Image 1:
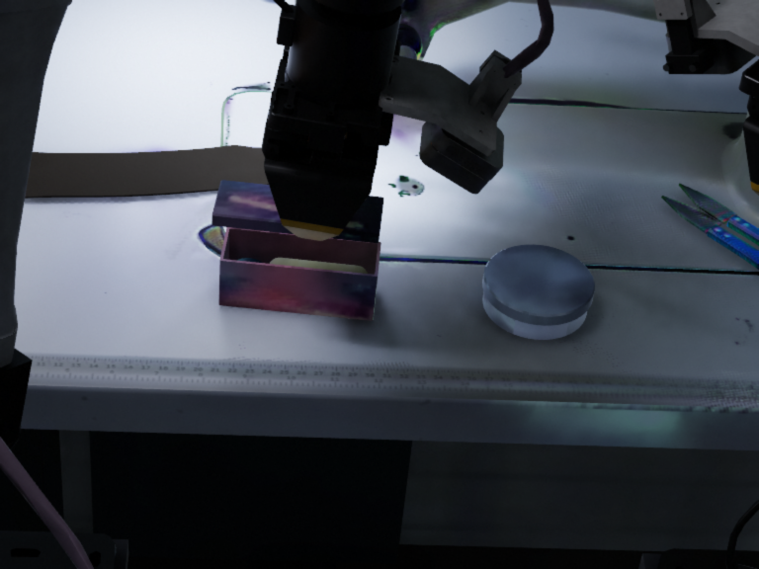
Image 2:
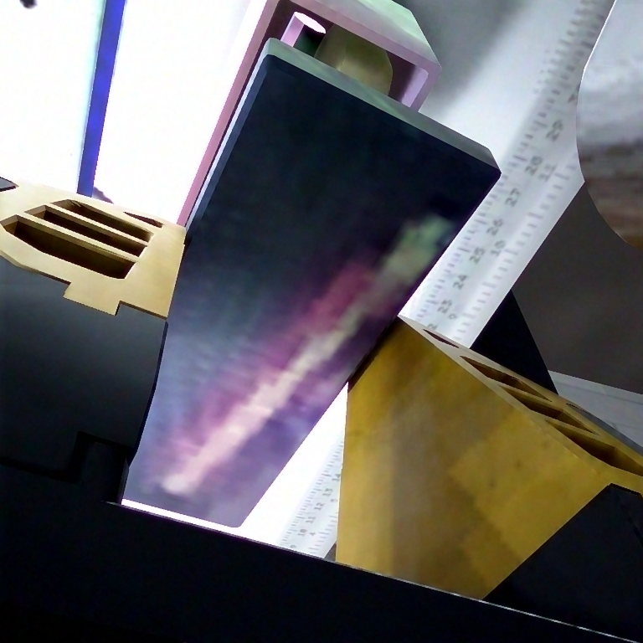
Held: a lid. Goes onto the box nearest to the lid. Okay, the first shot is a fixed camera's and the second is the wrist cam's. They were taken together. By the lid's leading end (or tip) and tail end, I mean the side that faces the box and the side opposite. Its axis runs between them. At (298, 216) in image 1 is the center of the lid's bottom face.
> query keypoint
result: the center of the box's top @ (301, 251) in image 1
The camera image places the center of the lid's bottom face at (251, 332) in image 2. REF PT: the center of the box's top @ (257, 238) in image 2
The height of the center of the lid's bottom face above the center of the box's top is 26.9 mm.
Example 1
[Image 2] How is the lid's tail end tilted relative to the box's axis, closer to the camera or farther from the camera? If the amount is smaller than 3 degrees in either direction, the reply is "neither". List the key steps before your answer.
If it were straight, the lid would be seen about 41° from end-on
It's seen about 41° from end-on
Its tail end leans 41 - 41 = 0°
=> neither
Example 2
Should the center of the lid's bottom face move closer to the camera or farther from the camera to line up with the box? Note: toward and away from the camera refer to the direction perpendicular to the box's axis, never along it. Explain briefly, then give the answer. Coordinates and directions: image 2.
Image 2: leading end at (251, 332), box at (257, 238)
Image 1: leading end at (298, 216), box at (301, 251)
Let g be the gap along the axis, d the offset away from image 2's camera, and s the offset to the right in image 2
s ≈ -0.3 mm
In image 2 it looks 17.1 mm out along the axis: 0.55 g + 0.84 d = 17.1
In image 1 it looks 20.6 mm out along the axis: 0.78 g - 0.19 d - 0.6 s = 20.6
Solving: g = 26.9 mm, d = 2.8 mm
=> Closer
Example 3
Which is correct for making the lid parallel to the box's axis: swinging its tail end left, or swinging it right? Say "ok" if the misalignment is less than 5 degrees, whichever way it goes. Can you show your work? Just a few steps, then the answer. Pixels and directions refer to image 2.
Leading end at (251, 332)
10 mm back along its center line: (247, 370)
If it were straight, that would be at (249, 371)
The difference has a component of 2.1 px left
At about 5.88 px/mm, that's 2.1 / 5.88 = 0.4 mm
Its tail end leans asin(0.4 / 10) = 2° that way, so its leading end points right
=> ok
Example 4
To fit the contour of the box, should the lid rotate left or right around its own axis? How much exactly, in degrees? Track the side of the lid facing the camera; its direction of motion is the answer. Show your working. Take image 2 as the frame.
Across its leading end, its midline runs from (154, 297) to (339, 364)
Matched to the box, that would run from (154, 298) to (340, 364)
So it's rolled about 1° right
=> 1 degree left
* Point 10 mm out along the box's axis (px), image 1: (301, 238)
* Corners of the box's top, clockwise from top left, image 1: (227, 226), (380, 242), (376, 276), (220, 260)
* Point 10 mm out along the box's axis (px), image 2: (256, 266)
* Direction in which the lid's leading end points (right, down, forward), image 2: [-0.02, -0.64, 0.77]
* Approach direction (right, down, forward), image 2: [-0.05, -0.65, 0.76]
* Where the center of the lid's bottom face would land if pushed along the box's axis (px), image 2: (255, 249)
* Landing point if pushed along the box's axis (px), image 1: (296, 251)
